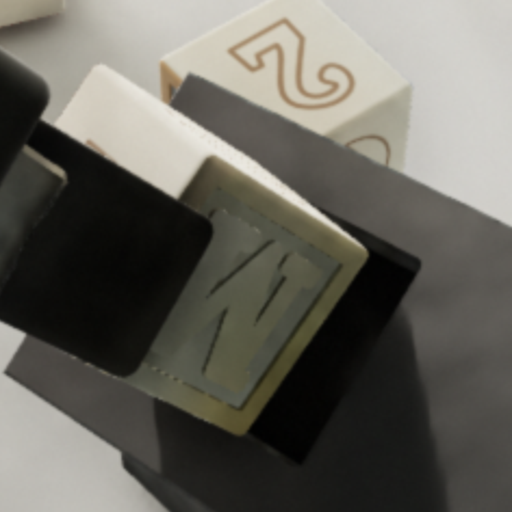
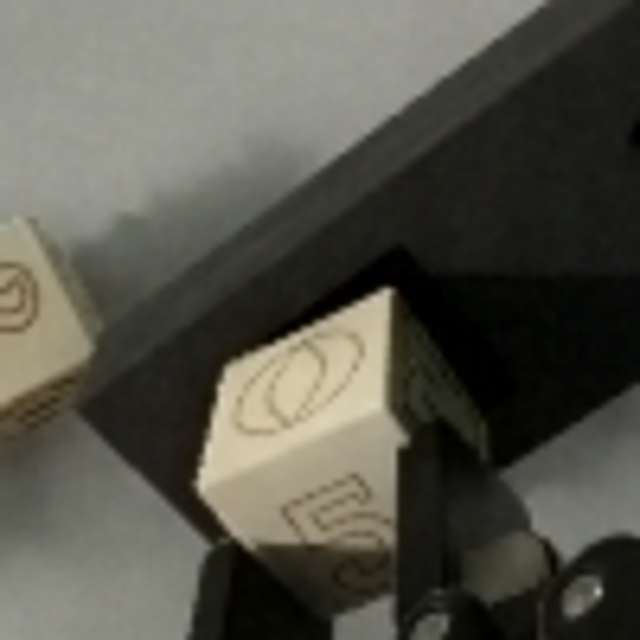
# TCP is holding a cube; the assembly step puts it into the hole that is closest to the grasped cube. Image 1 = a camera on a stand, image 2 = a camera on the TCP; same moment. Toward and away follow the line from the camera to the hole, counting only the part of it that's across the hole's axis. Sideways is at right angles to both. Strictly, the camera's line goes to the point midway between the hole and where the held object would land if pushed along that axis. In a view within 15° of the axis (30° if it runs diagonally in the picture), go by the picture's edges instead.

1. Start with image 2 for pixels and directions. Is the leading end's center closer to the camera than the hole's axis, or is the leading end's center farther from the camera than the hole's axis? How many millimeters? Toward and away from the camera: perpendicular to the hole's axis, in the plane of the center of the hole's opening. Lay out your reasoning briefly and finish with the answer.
Image 2: leading end at (357, 395), hole at (379, 374)
Image 1: leading end at (250, 297), hole at (281, 319)
Let g be the gap along the axis, d the offset away from image 2's camera, and s the offset to the right in image 2
s ≈ -3.5 mm
In image 2 it looks 3.3 mm out along the axis: 0.49 g + 0.87 d + 0.01 s = 3.3
In image 1 it looks 5.1 mm out along the axis: 0.69 g + 0.42 d - 0.58 s = 5.1
Solving: g = 3.2 mm, d = 2.0 mm
Final answer: farther, 2.0 mm

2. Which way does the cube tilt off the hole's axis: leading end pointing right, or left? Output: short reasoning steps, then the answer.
Leading end at (357, 395)
30 mm back along its center line: (345, 522)
If it were straight, that would be at (355, 507)
The difference has a component of 10.4 px left
At about 7.33 px/mm, that's 10.4 / 7.33 = 1.4 mm
Its rear end leans asin(1.4 / 30) = 3° that way, so its leading end points right
Final answer: right

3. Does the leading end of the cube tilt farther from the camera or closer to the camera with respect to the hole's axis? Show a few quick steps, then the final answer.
Leading end at (357, 395)
30 mm back along its center line: (345, 522)
If it were straight, that would be at (355, 507)
The difference has a component of 16.1 px farther from the camera
At about 6.11 px/mm, that's 16.1 / 6.11 = 2.6 mm
Its rear end leans asin(2.6 / 30) = 5° that way, so its leading end points closer to the camera
Final answer: closer

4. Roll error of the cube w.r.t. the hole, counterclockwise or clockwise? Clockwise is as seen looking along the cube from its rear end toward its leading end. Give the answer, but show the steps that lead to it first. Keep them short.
Across its leading end, its midline runs from (274, 434) to (443, 356)
Matched to the hole, that would run from (281, 442) to (436, 346)
So it's rolled about 8° clockwise
Final answer: clockwise

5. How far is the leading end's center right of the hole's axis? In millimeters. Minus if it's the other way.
-3.5

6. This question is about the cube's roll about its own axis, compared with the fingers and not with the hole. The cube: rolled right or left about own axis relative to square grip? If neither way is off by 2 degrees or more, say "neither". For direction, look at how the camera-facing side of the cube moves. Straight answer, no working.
right

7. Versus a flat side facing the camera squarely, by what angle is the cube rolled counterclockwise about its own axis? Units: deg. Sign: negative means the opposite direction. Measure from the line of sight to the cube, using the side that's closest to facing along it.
35
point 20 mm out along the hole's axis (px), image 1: (187, 259)
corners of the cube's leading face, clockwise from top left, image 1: (256, 161), (374, 254), (244, 441), (135, 336)
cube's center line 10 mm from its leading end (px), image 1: (198, 267)
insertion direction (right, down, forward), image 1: [0.44, 0.31, 0.84]
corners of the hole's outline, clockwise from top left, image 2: (233, 360), (400, 241), (524, 387), (360, 496)
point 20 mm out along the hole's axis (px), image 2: (380, 442)
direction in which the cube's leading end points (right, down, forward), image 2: [0.04, -0.49, 0.87]
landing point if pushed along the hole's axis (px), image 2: (357, 386)
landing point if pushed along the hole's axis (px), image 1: (264, 305)

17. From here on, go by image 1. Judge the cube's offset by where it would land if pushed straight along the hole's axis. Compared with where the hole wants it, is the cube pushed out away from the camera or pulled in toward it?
Pushed out

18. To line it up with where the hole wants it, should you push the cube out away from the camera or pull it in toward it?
Pull in
